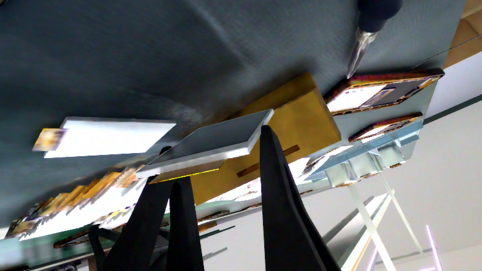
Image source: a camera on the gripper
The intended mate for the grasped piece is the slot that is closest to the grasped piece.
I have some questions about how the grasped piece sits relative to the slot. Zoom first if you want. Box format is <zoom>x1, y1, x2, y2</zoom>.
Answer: <zoom>100, 0, 360, 260</zoom>
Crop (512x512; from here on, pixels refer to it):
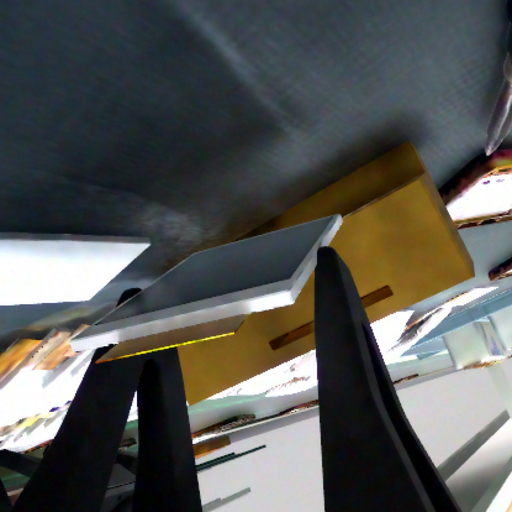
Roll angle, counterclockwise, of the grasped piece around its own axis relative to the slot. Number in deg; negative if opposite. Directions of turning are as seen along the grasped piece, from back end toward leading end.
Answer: -14
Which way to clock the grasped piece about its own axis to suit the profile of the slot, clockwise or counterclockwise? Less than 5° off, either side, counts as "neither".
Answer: counterclockwise
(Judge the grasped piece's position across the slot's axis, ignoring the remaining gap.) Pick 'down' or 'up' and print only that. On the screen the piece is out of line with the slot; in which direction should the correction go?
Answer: down
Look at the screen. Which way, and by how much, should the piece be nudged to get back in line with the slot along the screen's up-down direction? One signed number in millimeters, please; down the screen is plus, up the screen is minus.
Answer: +27.7 mm
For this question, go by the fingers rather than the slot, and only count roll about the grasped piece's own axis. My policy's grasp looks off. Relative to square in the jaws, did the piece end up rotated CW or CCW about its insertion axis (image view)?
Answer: CCW
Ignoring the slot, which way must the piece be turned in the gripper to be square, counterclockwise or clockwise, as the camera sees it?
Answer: It must be turned clockwise in the gripper.
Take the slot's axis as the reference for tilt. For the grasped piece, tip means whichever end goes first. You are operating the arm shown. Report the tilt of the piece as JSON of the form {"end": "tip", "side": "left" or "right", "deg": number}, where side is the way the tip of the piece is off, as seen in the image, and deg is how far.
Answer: {"end": "tip", "side": "left", "deg": 5}
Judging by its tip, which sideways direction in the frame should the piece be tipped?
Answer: Right
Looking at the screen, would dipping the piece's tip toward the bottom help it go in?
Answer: Yes
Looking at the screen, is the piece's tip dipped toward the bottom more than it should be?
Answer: No
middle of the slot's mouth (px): [328, 319]
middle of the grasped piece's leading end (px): [265, 237]
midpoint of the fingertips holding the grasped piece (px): [233, 275]
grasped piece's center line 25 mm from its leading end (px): [237, 266]
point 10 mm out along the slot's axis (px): [320, 329]
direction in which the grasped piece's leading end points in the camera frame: [0.22, -0.30, 0.93]
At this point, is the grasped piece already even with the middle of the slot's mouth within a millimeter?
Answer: no
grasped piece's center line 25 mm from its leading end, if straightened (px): [227, 256]
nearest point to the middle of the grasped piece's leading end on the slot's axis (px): [309, 344]
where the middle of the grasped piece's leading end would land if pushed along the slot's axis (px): [289, 225]
